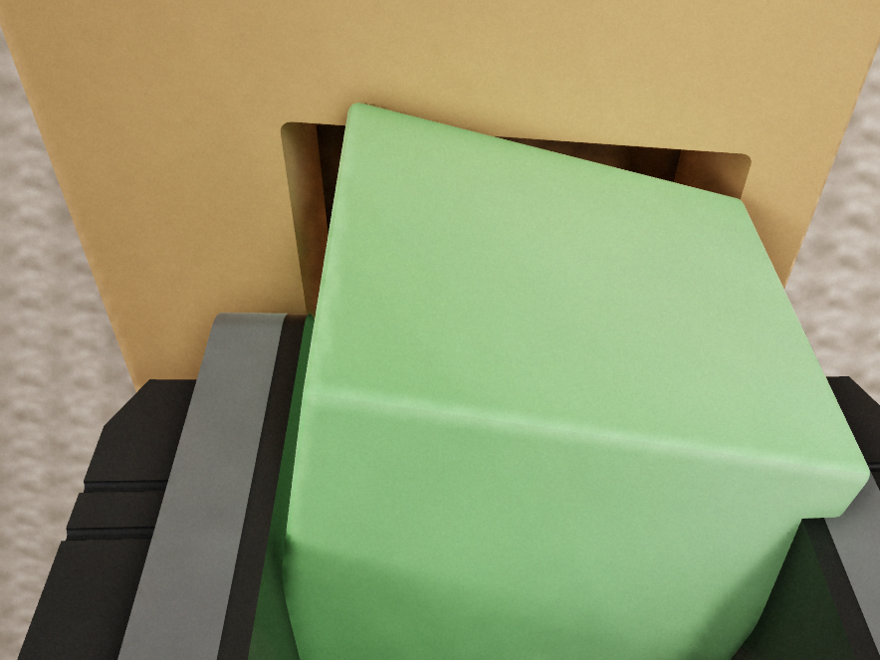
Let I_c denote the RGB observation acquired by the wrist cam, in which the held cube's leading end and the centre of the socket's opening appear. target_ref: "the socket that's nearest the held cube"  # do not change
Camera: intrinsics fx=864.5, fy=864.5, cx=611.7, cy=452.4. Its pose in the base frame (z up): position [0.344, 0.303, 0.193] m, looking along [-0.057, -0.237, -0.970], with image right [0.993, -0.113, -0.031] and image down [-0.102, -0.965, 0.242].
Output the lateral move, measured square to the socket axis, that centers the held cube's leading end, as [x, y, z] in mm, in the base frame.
[-0.2, -1.8, -1.3]

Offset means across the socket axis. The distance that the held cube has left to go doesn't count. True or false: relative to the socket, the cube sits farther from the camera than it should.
False

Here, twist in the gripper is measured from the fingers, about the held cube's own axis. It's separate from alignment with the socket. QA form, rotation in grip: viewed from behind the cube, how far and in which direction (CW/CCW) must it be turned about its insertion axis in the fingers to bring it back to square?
12° CCW

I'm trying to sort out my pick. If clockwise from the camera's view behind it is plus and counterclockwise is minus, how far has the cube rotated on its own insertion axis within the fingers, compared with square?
12°

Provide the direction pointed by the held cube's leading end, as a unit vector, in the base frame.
[-0.10, 0.54, -0.83]

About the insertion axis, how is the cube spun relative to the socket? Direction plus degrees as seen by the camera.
CW 11°

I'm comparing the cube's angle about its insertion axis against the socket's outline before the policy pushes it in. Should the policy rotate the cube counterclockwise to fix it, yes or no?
Yes.

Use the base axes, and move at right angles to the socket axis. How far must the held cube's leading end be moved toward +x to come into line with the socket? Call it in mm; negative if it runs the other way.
0

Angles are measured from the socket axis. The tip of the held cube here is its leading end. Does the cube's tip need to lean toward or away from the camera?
It needs to lean toward the camera.

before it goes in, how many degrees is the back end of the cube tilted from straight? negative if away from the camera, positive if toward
+4°

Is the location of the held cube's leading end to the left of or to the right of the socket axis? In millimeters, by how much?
0 mm
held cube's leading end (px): [512, 313]
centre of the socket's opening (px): [513, 319]
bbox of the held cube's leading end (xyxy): [308, 96, 744, 458]
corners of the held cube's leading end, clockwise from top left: [350, 96], [744, 197], [620, 458], [308, 415]
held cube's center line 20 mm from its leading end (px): [526, 454]
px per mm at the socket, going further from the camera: 7.3
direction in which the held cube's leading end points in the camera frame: [-0.14, -0.71, 0.69]
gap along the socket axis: 2 mm
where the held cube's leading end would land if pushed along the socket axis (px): [511, 302]
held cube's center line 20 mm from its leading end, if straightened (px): [526, 466]
